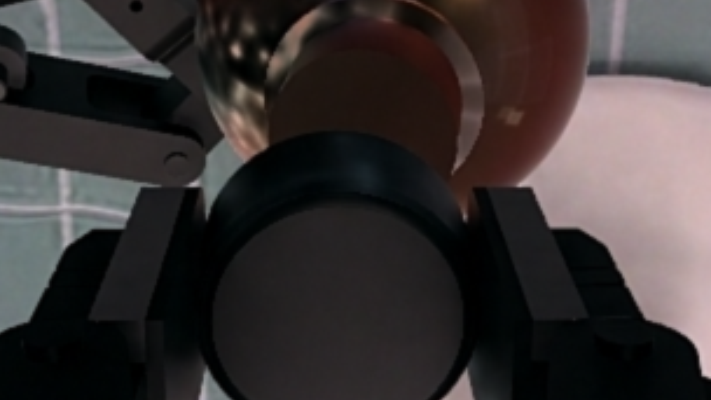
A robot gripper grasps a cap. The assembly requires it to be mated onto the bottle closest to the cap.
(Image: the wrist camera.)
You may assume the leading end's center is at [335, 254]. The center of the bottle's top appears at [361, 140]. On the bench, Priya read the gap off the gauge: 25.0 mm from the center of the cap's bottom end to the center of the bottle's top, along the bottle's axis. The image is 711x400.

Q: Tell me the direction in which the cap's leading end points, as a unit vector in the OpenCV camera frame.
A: [-0.02, -0.31, 0.95]

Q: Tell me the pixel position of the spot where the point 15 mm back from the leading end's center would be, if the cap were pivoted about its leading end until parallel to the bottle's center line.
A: [317, 319]

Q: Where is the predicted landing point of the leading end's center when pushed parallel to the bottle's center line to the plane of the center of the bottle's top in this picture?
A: [358, 168]

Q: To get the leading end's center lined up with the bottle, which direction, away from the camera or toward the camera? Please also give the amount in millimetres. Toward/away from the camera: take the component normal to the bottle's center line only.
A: Toward, 4.0 mm

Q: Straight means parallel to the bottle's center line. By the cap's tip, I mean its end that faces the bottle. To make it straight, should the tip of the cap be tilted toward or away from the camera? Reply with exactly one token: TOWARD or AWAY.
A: TOWARD

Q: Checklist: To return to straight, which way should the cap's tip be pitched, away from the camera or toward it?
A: The tip should be pitched 3° toward the camera.

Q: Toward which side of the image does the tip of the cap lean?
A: Left

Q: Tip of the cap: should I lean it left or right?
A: Right.
